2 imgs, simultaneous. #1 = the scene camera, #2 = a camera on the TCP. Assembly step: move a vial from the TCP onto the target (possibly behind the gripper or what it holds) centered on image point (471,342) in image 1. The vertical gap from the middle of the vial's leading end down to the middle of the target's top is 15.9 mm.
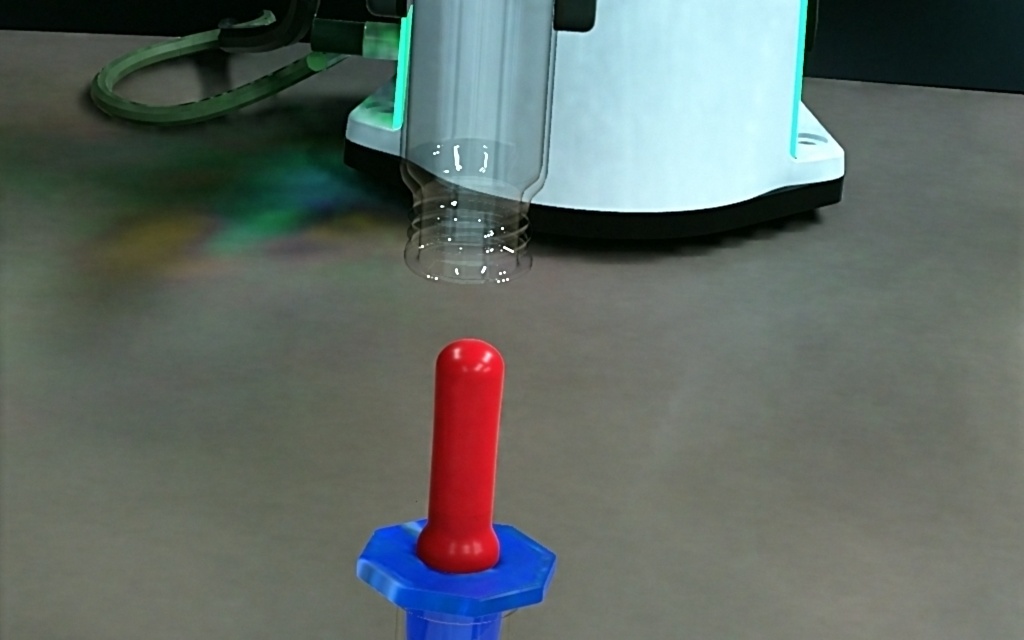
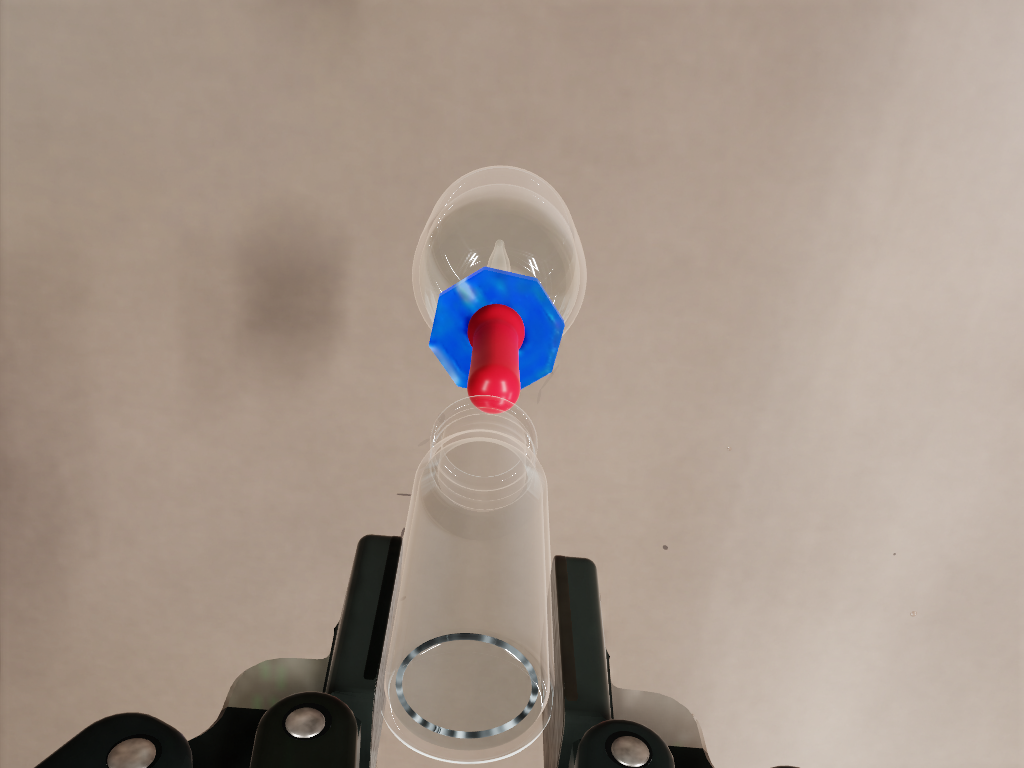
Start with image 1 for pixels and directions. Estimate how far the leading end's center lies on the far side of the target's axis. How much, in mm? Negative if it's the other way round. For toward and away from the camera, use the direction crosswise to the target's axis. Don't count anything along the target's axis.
-2.9

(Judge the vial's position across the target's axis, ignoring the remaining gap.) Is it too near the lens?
Yes
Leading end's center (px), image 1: (467, 265)
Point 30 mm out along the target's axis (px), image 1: (481, 187)
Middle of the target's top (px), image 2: (493, 397)
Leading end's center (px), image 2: (484, 439)
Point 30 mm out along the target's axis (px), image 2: (490, 460)
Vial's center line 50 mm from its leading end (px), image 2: (473, 594)
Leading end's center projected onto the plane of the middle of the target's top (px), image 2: (485, 407)
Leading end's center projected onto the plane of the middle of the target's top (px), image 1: (462, 347)
